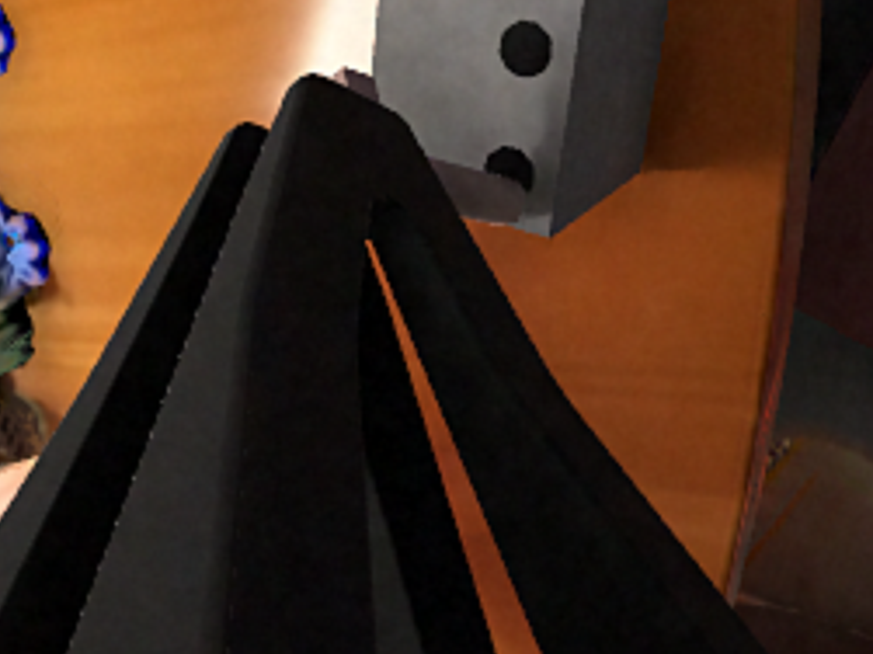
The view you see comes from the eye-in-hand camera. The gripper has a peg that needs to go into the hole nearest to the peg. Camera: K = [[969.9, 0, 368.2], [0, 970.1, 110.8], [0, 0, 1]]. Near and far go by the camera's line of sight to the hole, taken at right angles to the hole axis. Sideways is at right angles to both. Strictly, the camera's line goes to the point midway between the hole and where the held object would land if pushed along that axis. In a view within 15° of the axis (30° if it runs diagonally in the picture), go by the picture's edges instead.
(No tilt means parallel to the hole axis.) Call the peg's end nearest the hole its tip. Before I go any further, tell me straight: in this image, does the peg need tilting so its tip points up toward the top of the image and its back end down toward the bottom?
Yes
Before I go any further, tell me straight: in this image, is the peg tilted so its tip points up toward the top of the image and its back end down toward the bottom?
No
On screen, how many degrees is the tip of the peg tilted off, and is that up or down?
26°, down
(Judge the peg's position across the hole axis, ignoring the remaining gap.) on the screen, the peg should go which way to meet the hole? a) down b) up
b
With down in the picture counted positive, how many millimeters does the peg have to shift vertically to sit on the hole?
-3.2 mm
